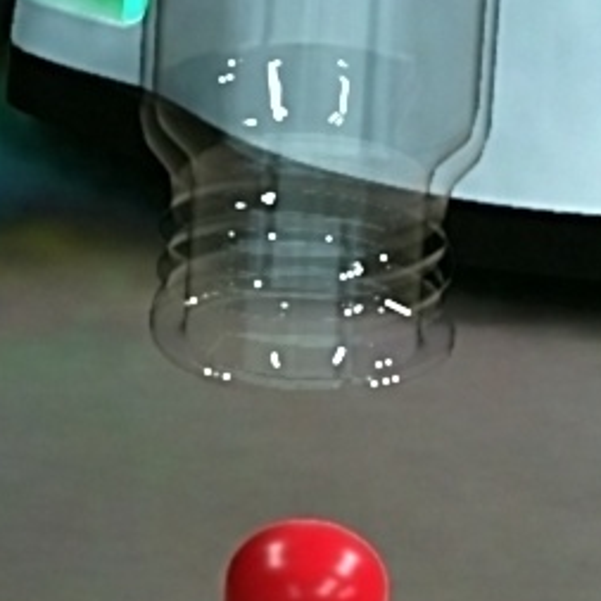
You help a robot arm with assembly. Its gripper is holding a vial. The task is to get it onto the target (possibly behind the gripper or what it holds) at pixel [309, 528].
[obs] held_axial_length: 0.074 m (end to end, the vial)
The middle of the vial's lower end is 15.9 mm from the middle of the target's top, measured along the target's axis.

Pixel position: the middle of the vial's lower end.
(301, 345)
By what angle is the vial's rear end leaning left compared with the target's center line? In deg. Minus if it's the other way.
0
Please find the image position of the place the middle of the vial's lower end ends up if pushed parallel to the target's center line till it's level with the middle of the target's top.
(288, 539)
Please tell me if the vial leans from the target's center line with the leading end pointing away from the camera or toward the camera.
away
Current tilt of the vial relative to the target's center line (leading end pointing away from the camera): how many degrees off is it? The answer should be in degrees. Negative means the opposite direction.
3
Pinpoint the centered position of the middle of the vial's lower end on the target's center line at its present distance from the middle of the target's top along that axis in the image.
(322, 335)
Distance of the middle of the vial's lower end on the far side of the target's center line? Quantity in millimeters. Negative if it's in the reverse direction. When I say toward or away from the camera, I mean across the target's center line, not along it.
-2.9
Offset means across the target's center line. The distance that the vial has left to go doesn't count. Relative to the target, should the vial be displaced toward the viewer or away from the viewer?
Away from the viewer
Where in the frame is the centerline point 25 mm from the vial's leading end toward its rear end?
(319, 38)
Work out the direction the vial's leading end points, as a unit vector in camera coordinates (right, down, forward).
[-0.06, 0.92, 0.39]
